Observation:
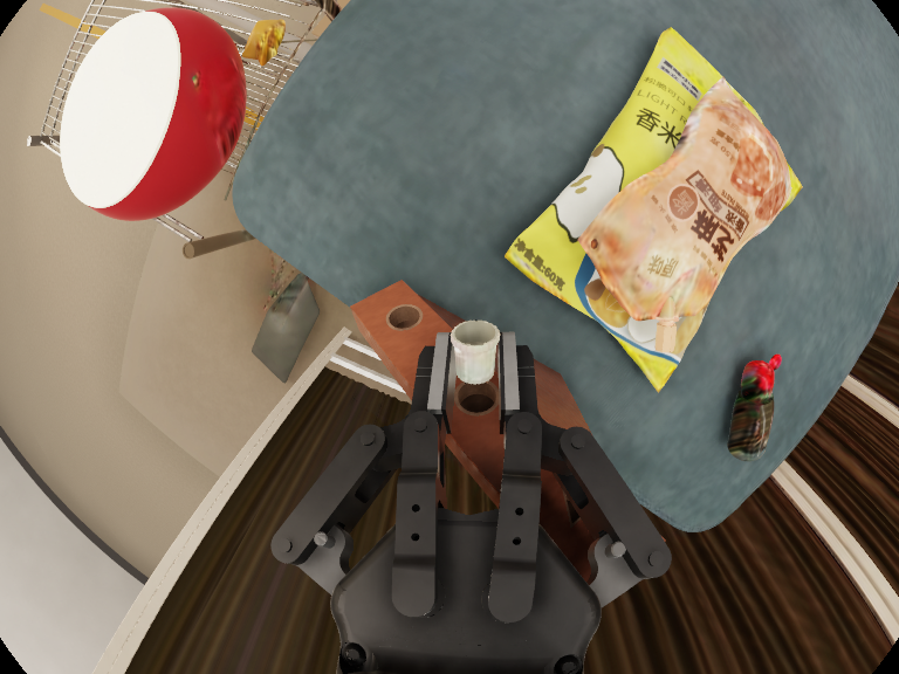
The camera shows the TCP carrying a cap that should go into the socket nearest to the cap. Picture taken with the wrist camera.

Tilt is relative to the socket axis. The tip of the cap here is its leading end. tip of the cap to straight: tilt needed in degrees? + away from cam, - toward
+13°
